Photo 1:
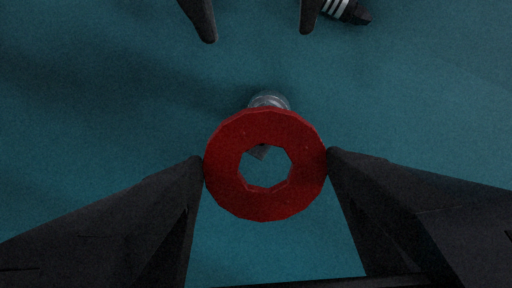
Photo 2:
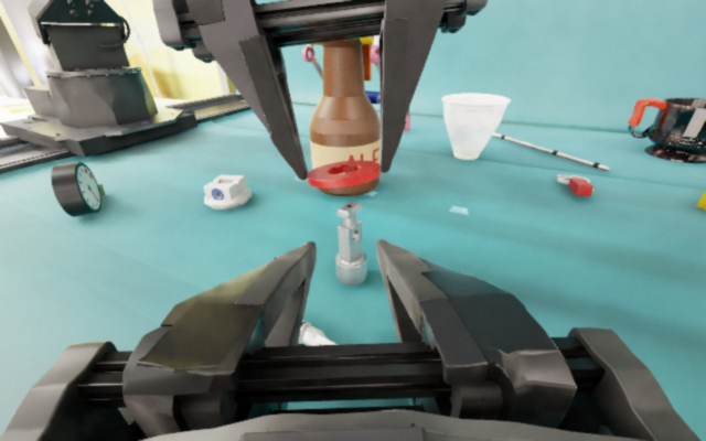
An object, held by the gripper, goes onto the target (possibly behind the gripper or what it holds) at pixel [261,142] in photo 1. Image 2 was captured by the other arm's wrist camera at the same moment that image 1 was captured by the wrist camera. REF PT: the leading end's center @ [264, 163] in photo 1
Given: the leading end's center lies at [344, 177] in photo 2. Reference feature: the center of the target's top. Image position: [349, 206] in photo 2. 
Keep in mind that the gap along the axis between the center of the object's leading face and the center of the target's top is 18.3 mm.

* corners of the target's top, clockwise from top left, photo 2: [337, 209], [350, 200], [360, 203], [348, 212]
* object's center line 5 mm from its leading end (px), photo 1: [265, 169]
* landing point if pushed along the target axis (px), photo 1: [267, 147]
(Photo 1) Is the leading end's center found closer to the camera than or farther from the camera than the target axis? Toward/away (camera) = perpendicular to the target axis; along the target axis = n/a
farther
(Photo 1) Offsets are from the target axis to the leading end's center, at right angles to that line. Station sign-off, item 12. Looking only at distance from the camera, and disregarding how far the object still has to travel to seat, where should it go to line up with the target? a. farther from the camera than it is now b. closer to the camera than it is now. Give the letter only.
b
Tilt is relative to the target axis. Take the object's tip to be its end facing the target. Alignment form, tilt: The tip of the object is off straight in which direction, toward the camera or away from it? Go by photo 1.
The tip is off straight by 5° toward the camera.
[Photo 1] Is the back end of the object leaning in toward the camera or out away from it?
away
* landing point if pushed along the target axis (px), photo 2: [345, 204]
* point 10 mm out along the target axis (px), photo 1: [259, 150]
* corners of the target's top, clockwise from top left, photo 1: [261, 123], [278, 133], [261, 161], [244, 151]
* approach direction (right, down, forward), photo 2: [0.02, 0.86, 0.50]
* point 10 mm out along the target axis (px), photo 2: [348, 191]
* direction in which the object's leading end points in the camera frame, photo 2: [0.12, 0.91, 0.39]
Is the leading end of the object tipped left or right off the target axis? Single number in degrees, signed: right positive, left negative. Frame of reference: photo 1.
-7
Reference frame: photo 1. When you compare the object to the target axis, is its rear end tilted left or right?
right
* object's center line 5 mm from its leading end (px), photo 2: [343, 169]
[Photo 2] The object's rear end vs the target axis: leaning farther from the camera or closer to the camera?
farther
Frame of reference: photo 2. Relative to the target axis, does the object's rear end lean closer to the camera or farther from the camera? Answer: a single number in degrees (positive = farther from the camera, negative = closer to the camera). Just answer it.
7
